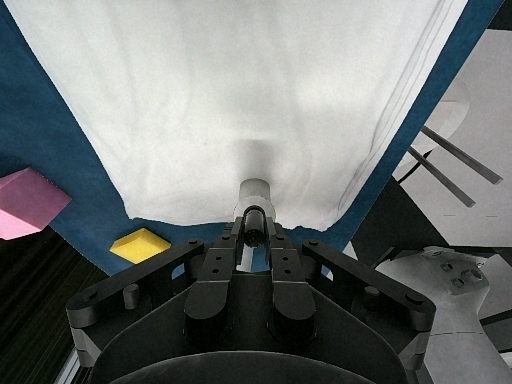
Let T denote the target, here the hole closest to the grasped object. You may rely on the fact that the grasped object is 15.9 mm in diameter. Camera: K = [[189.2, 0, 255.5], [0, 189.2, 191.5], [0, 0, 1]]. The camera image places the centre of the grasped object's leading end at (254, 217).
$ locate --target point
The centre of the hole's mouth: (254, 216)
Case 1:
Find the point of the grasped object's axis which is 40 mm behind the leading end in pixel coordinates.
(254, 236)
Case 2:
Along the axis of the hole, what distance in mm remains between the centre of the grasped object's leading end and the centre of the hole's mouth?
Can't tell exactly from nearly end-on: about 21 to 42 mm. A side view would settle it.
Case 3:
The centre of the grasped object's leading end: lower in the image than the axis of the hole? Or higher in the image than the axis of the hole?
higher
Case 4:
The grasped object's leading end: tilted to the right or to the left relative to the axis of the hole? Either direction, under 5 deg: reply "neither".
neither
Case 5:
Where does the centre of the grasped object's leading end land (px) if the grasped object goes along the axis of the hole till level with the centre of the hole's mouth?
(254, 214)
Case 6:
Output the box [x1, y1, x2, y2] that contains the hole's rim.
[245, 207, 263, 225]
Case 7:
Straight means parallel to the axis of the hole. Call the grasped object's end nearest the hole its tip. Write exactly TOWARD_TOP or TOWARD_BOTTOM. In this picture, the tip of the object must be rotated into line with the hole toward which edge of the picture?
TOWARD_BOTTOM
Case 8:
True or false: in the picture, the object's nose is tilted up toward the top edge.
True
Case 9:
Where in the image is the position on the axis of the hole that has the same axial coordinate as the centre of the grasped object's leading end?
(254, 220)
